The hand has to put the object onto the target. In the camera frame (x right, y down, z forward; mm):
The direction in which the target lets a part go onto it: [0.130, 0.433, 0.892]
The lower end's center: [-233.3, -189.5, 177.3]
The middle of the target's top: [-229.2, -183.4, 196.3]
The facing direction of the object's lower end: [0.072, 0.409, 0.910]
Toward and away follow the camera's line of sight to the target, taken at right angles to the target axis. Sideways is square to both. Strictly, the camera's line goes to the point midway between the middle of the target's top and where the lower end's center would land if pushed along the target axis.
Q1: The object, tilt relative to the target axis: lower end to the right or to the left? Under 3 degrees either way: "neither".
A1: neither

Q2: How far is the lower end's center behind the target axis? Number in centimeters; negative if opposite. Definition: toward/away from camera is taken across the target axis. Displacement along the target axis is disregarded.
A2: -0.10

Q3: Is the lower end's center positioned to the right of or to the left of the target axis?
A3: Left

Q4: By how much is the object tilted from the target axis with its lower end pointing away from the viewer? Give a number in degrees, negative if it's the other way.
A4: 4
